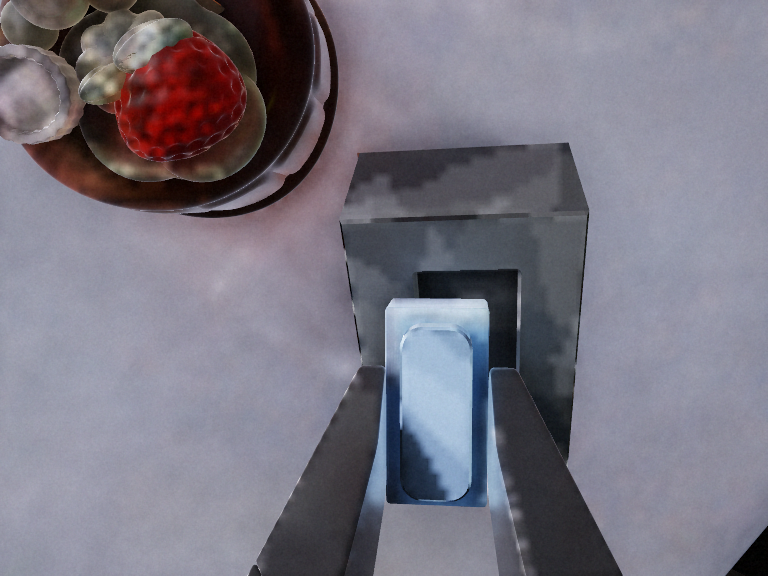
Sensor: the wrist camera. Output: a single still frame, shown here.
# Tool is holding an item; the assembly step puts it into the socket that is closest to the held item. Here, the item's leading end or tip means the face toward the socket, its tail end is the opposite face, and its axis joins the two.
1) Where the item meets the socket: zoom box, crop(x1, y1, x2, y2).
crop(250, 190, 600, 540)
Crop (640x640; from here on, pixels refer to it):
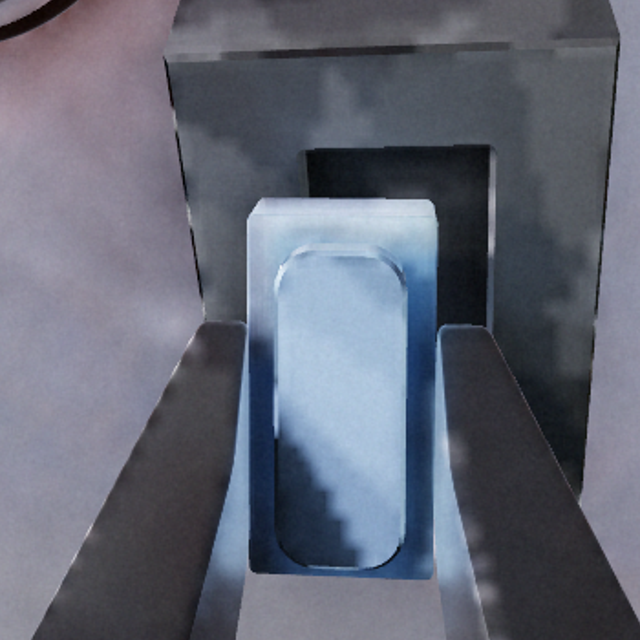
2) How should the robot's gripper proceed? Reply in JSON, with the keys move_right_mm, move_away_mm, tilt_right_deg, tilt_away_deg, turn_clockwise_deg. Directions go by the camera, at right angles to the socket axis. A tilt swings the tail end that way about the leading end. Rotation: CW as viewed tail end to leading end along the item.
{"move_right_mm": 5.1, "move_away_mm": 0.2, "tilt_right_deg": 0, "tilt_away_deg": 29, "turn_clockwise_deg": -2}
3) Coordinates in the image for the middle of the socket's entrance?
(400, 288)
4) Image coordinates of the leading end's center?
(344, 368)
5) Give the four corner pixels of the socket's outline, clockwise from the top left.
(295, 149), (496, 144), (490, 409), (318, 409)
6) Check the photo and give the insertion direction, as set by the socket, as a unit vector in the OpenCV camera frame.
[0.10, -0.57, 0.81]
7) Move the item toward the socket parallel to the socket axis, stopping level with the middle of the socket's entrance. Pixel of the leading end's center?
(348, 284)
